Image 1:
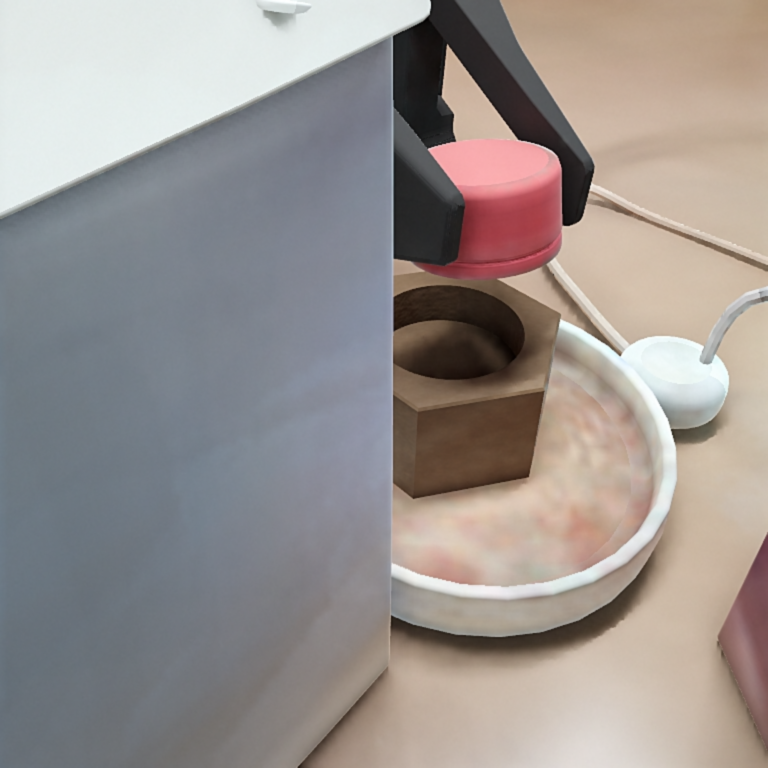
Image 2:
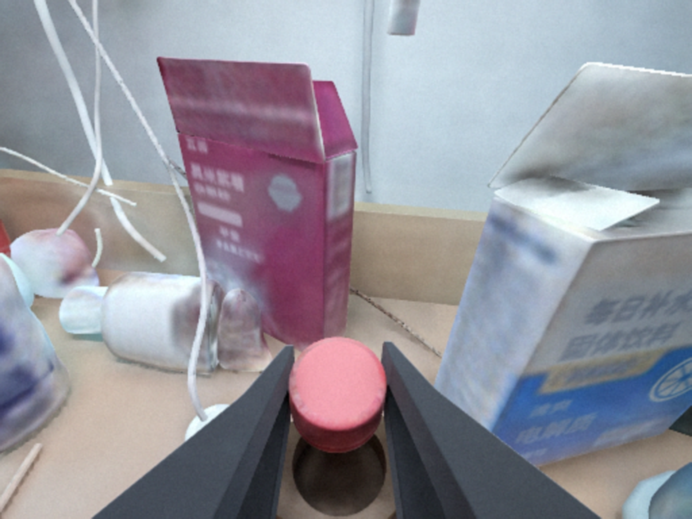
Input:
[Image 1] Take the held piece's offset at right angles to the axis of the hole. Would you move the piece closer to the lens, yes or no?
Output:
No
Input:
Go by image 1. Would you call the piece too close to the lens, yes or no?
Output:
Yes
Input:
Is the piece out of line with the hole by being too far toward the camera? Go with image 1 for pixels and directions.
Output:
Yes
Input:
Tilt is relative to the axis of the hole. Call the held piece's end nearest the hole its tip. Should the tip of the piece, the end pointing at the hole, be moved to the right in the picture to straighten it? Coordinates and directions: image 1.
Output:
No
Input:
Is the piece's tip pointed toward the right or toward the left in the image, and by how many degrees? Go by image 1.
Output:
Toward the right, 6°
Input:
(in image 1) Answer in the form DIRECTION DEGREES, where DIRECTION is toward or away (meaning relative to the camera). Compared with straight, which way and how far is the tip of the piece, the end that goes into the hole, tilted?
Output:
toward 8
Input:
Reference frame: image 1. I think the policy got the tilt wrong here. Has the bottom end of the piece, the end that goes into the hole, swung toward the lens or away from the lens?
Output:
toward
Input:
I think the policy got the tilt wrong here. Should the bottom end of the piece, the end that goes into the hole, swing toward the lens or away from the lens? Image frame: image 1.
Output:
away
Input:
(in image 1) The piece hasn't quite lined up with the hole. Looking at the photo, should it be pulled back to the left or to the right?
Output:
It should be pulled back to the left.
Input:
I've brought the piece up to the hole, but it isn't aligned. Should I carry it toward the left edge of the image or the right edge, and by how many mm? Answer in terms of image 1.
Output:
The left edge, 6 mm
